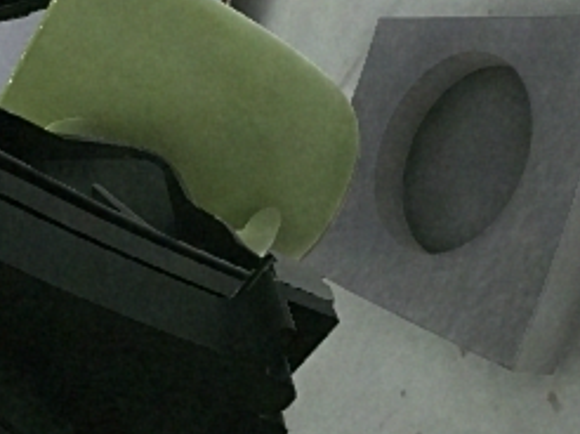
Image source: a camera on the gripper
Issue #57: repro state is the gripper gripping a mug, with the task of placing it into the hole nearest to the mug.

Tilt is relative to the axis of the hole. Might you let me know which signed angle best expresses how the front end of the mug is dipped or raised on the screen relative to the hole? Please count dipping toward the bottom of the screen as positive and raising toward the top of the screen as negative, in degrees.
+5°

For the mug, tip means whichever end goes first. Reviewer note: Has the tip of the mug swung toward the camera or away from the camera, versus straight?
The tip has swung 15° toward the camera.

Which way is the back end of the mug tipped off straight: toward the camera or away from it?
The back end is tipped away from the camera.

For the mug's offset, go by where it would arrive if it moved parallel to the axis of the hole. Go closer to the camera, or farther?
Closer.

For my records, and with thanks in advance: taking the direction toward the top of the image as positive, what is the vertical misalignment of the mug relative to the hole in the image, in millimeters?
-29.4 mm
